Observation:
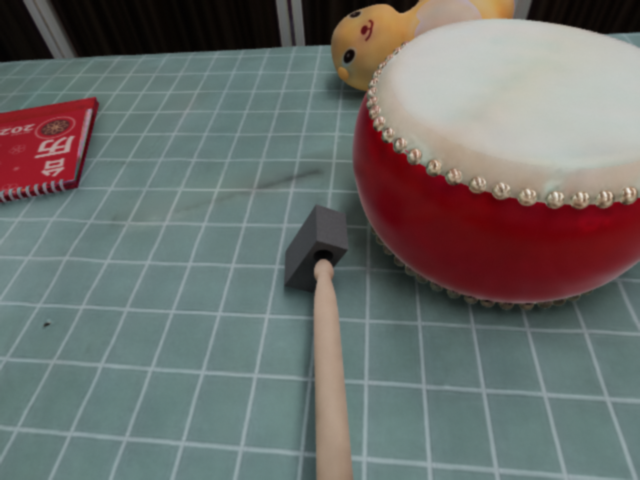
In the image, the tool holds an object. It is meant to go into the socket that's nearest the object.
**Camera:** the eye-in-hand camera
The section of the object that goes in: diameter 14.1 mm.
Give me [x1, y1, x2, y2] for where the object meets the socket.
[270, 230, 370, 330]
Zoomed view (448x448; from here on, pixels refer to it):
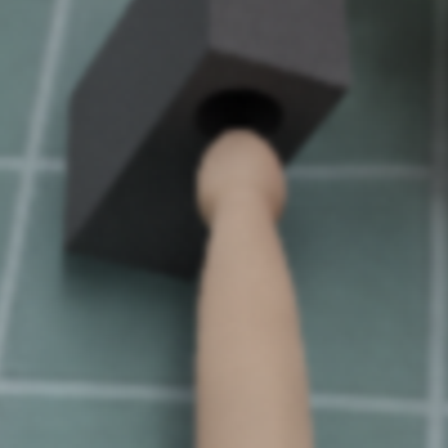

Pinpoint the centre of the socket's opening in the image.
[238, 116]

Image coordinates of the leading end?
[238, 145]

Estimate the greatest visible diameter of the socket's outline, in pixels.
90 px

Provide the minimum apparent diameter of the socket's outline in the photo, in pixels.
56 px

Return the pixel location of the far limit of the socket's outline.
[239, 144]

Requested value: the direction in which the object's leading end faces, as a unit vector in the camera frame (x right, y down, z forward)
[-0.03, -0.55, 0.83]

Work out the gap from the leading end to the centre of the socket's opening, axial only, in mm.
2.2 mm

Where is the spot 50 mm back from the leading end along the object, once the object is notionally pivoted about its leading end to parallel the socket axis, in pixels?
[248, 415]

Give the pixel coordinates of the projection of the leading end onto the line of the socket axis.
[238, 127]

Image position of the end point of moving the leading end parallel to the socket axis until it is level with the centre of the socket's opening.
[238, 135]

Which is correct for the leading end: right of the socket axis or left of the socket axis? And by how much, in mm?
left, 0.1 mm

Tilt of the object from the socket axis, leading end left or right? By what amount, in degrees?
left, 1°

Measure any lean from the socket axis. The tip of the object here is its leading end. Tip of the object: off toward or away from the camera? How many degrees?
Away, 16°

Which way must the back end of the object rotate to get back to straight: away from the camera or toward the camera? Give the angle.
Away from the camera, 16°

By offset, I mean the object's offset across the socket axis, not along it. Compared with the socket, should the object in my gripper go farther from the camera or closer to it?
It should go closer to the camera.

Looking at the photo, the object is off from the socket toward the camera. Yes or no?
No
